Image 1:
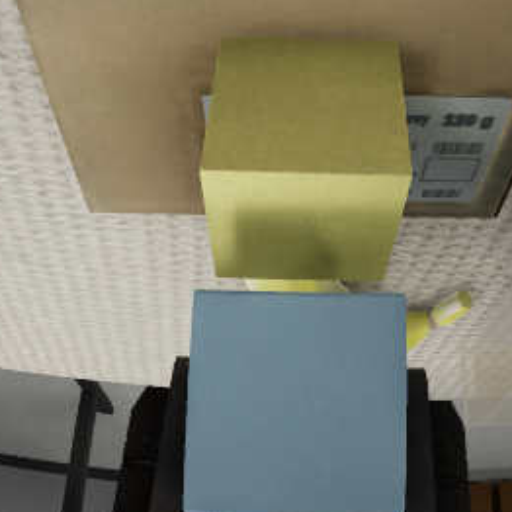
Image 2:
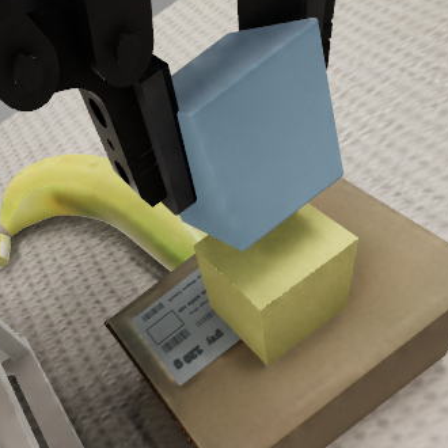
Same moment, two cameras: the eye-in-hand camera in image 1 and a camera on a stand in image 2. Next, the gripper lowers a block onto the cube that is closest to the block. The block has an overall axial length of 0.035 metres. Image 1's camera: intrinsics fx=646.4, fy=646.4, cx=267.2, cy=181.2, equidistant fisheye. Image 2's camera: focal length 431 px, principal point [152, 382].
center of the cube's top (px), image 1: [302, 233]
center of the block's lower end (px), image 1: [299, 307]
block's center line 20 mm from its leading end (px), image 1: [296, 418]
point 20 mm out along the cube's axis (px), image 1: [301, 332]
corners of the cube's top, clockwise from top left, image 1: [197, 170], [413, 175], [385, 282], [214, 278]
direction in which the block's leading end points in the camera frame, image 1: [0.03, -0.94, 0.34]
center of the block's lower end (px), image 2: [255, 201]
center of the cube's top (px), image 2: [269, 241]
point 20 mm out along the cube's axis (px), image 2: [265, 189]
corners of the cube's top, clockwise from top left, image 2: [191, 245], [278, 181], [359, 237], [260, 311]
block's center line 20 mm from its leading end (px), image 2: [232, 132]
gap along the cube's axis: 12.5 mm
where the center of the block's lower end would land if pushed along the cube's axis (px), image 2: [259, 232]
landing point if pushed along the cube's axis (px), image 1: [300, 249]
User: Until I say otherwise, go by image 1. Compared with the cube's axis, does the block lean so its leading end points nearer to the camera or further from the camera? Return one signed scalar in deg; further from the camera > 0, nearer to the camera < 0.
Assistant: -19
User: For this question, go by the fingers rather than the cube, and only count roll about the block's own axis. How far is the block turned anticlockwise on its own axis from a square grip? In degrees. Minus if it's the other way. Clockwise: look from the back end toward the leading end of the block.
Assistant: 0
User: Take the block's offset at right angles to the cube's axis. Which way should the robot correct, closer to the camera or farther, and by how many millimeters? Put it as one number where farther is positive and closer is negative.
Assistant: -5.4 mm
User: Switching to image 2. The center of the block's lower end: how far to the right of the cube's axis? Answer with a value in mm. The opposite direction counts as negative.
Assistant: -2.8
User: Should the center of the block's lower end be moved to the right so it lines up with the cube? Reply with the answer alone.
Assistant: yes
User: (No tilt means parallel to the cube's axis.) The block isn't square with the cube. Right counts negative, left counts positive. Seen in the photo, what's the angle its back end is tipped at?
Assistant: 11°
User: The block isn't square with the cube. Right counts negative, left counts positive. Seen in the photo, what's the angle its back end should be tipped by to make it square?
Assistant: -11°
